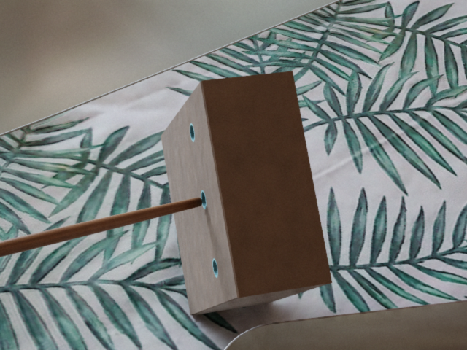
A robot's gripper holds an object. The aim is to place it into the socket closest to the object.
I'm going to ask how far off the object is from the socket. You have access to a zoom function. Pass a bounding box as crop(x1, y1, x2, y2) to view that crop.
crop(130, 160, 230, 260)
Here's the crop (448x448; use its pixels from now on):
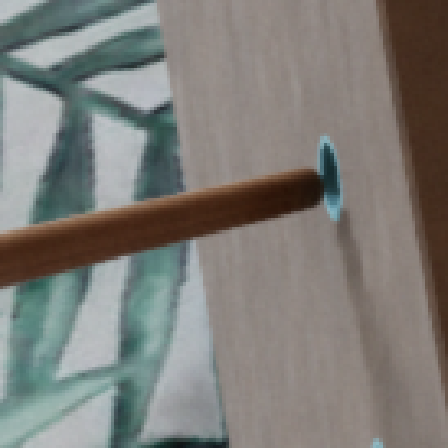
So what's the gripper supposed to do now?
Swing the object's rear end 5 degrees toward the top of the picture and 11 degrees away from the viewer, pivoting on its leading end. Then slide it straight in.
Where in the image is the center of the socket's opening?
(330, 178)
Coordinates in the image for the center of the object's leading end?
(319, 184)
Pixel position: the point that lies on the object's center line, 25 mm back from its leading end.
(53, 247)
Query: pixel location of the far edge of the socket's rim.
(322, 179)
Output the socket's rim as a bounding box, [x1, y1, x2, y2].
[320, 142, 339, 213]
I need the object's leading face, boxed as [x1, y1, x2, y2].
[309, 164, 329, 205]
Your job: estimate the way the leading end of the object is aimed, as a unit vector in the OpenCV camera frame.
[0.88, -0.20, 0.43]
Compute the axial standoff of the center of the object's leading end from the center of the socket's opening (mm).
1.1 mm
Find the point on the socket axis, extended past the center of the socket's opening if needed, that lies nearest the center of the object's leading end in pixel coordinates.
(318, 179)
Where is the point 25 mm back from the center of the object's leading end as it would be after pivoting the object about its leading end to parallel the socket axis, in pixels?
(34, 223)
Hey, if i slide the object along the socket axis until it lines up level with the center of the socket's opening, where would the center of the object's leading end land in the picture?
(331, 183)
